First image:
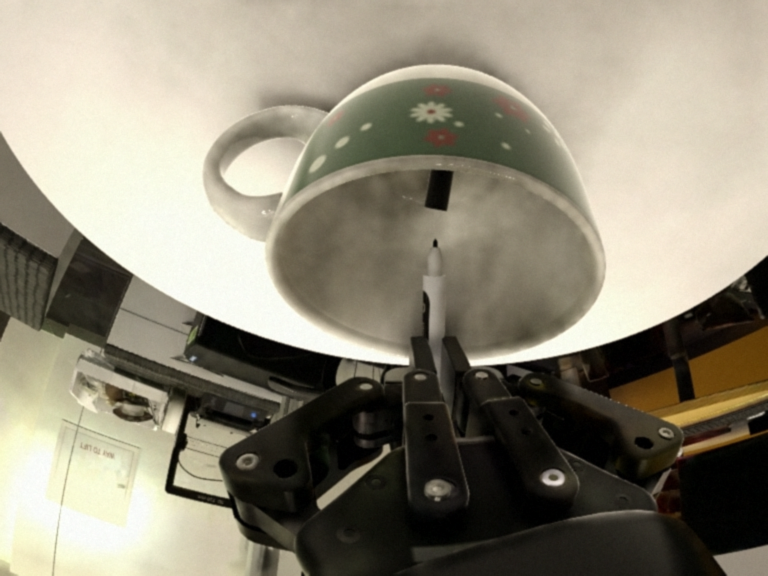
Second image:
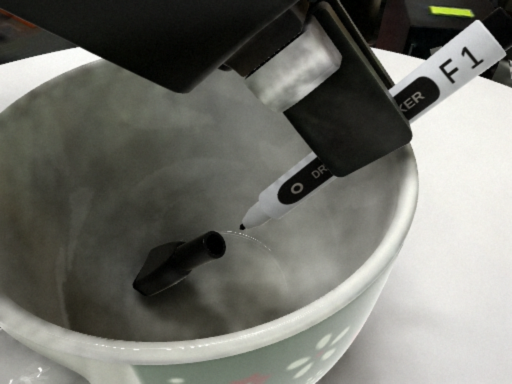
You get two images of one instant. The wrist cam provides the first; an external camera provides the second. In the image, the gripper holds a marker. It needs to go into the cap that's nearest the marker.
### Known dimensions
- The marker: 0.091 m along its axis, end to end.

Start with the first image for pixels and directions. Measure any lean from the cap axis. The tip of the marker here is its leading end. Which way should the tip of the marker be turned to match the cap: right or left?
Right

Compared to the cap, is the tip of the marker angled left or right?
Left.

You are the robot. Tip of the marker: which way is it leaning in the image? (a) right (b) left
b

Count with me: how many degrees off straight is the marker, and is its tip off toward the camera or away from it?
4 degrees, away from the camera.

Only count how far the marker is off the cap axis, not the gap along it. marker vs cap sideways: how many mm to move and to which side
2.2 mm, left

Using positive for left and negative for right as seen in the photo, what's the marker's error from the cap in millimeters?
-2.2 mm

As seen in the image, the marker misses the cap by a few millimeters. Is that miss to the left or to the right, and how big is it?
To the right, 2.2 mm
